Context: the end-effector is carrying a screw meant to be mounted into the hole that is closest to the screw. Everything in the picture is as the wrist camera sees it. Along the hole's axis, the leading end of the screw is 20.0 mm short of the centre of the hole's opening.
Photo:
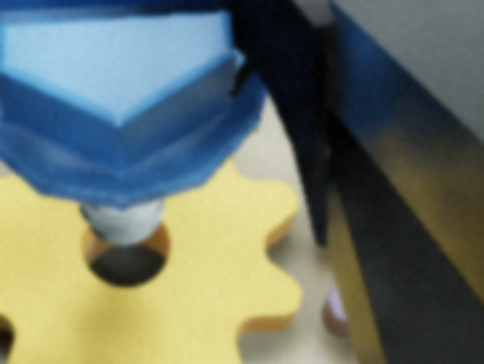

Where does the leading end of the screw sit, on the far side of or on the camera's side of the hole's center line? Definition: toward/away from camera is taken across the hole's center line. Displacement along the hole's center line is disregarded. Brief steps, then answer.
Leading end at (124, 210), hole at (125, 244)
Gap along the axis ≈ 20.0 mm
Pushed straight in, it lands at (126, 255)
Its miss has a component of 11.0 px towards the camera
Scale that way ≈ 6.3 px/mm
Offset = 11.0 / 6.3 = 1.7 mm
So: Camera's side
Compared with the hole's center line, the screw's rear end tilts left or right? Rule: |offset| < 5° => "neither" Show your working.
Leading end at (124, 210)
50 mm back along its center line: (117, 42)
If it were straight, that would be at (118, 47)
The difference has a component of 1.4 px left
At about 9.63 px/mm, that's 1.4 / 9.63 = 0.1 mm
Its rear end leans asin(0.1 / 50) = 0° that way
So: neither
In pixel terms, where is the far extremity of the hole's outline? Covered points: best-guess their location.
(124, 203)
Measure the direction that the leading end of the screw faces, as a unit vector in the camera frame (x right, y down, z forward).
[0.04, 0.40, 0.92]
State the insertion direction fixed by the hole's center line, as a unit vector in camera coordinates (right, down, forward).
[0.04, 0.39, 0.92]
